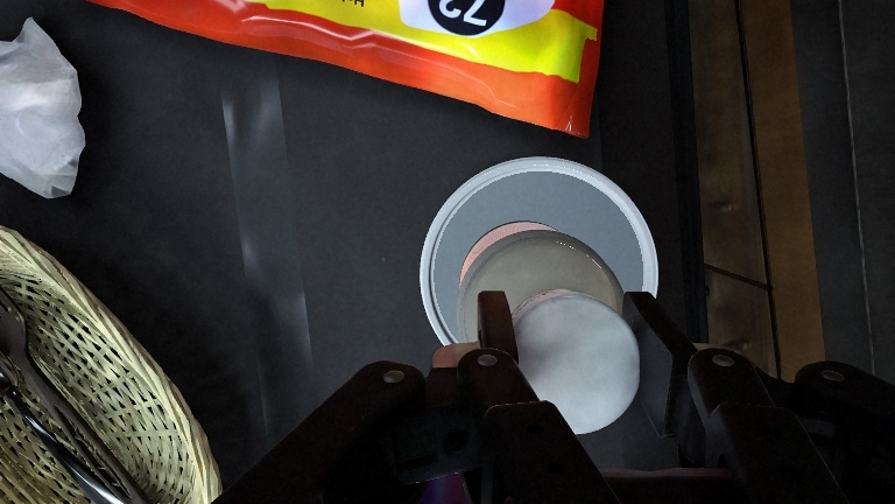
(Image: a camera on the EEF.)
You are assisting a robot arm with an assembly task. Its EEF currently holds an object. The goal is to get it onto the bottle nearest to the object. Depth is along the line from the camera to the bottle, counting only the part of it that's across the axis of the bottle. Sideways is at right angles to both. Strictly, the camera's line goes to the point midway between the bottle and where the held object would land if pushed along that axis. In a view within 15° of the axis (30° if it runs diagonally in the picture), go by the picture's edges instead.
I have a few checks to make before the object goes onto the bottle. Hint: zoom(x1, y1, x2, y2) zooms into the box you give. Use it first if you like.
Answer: zoom(440, 210, 660, 430)
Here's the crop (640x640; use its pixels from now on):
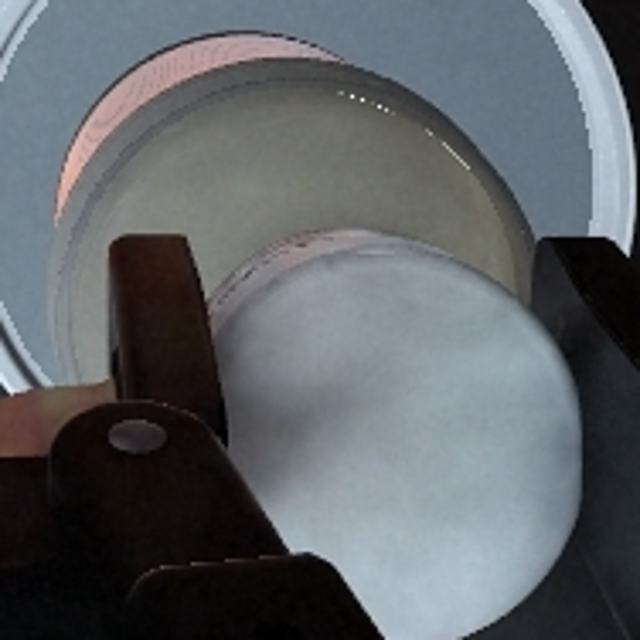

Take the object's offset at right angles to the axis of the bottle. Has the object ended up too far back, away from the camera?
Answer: No

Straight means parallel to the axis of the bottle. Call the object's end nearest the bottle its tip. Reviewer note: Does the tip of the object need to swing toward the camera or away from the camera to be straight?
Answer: The tip needs to swing 4° toward the camera.
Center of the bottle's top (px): (358,410)
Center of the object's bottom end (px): (369,430)
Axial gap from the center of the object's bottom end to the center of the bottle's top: 15.1 mm
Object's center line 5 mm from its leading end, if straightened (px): (378,445)
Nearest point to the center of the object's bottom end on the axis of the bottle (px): (384,454)
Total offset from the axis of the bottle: 2.6 mm
